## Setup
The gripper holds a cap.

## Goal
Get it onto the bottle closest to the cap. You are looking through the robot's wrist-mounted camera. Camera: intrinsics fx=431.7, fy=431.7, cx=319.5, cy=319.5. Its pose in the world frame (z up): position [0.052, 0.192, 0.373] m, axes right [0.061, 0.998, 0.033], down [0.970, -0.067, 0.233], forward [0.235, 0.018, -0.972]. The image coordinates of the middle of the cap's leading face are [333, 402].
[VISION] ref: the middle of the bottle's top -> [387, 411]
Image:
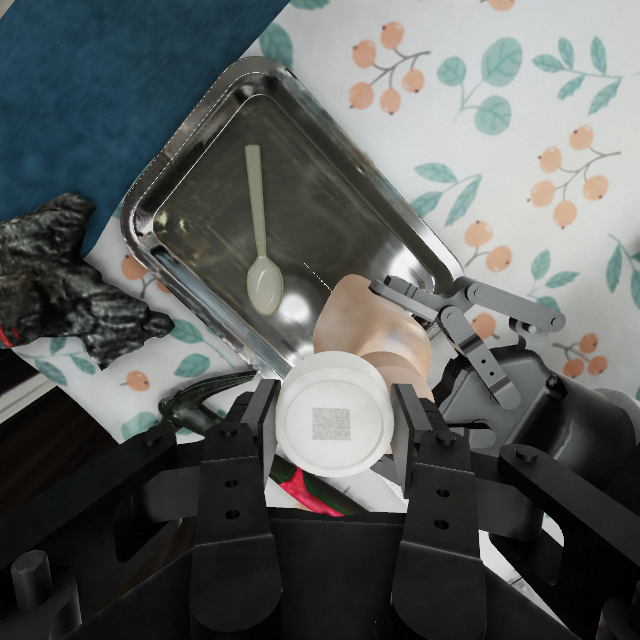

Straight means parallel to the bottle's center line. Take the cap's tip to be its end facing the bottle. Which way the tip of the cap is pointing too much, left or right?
It points too much to the right.
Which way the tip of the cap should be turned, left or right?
It should be turned to the left.
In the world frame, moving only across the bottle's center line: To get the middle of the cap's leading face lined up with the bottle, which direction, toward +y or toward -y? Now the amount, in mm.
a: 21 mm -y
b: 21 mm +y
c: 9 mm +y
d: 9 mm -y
b
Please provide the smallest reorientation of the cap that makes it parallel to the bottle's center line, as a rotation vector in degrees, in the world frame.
[-4, -1, 0]
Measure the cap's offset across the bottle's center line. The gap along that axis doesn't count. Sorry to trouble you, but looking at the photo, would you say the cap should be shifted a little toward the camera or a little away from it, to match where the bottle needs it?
away
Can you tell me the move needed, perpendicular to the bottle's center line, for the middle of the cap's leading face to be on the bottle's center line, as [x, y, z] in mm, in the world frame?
[6.4, 20.7, 0.0]
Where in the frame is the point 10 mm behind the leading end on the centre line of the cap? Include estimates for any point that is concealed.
[333, 415]
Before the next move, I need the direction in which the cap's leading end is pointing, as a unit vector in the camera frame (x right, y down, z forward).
[0.03, -0.25, 0.97]
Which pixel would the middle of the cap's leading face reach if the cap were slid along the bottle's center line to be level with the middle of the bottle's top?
[333, 399]
